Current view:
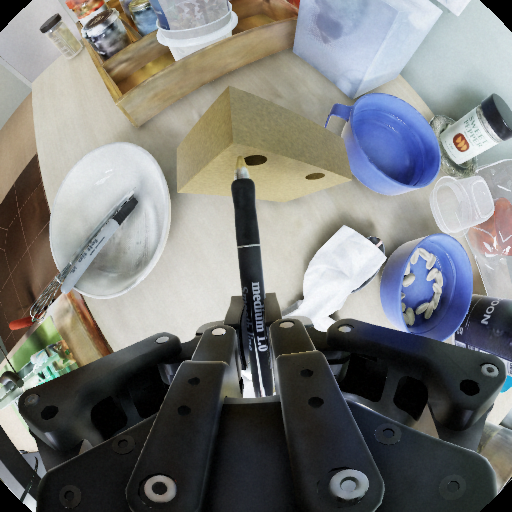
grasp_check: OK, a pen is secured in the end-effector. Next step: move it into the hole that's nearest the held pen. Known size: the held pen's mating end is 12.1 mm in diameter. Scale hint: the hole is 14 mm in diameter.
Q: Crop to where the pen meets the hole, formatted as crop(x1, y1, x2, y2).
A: crop(180, 140, 300, 260)
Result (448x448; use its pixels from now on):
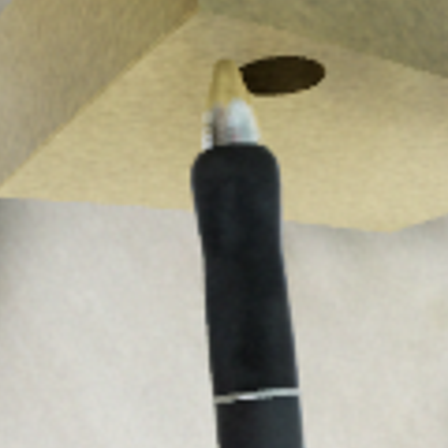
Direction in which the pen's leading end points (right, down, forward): [-0.10, -1.00, 0.01]
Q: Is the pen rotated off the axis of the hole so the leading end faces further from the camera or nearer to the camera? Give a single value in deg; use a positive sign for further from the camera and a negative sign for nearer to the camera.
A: -1
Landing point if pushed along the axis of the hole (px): [224, 61]
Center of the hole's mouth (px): [277, 76]
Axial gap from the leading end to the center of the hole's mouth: 0 mm
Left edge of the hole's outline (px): [229, 81]
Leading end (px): [224, 62]
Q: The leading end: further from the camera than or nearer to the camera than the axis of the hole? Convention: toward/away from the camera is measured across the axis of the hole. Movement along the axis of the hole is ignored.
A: Nearer
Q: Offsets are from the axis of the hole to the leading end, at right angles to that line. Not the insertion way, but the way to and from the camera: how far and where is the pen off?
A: 7 mm too close to the camera
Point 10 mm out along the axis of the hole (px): [284, 139]
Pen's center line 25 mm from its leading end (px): [240, 233]
